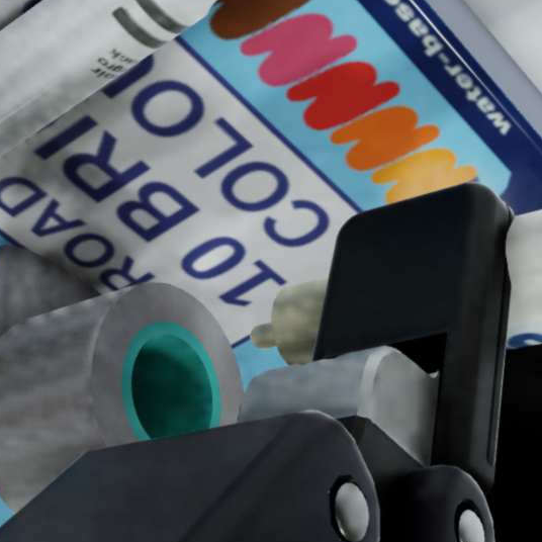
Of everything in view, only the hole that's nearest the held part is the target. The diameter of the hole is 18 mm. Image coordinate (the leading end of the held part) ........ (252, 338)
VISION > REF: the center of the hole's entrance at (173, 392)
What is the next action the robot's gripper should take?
Swing the held part's rear end 2° up in the image, pivoting on its leading end. Shift the held part 4.7 mm down in the image and 9.3 mm away from the camera. Then guide it straight in.
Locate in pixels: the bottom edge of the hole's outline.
(187, 452)
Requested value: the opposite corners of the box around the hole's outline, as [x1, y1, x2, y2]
[131, 334, 212, 453]
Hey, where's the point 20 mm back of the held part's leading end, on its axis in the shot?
(374, 312)
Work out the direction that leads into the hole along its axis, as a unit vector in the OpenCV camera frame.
[-0.79, 0.29, 0.54]
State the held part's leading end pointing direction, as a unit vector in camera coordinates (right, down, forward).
[-0.79, 0.26, 0.55]
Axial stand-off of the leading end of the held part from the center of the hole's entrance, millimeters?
24.2 mm
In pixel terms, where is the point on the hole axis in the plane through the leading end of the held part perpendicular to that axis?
(299, 361)
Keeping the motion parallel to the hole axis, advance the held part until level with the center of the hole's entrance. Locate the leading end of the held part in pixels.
(125, 372)
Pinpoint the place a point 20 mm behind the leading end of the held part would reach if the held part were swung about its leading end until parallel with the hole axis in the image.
(374, 306)
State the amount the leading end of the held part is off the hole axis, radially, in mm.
10.4
